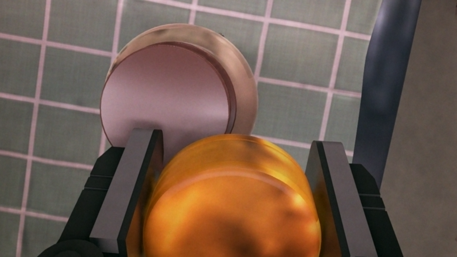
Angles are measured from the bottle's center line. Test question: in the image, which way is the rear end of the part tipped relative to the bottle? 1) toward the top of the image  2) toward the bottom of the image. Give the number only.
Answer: 2
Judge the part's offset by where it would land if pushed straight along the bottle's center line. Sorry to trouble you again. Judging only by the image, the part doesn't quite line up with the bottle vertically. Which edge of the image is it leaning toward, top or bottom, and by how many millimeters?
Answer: Bottom, 23 mm
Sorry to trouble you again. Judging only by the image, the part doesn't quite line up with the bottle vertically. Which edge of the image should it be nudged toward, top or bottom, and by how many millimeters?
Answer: Top, 23 mm
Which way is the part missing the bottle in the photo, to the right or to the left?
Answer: It's missing it to the right.
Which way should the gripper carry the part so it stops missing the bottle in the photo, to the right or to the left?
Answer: It should carry it to the left.
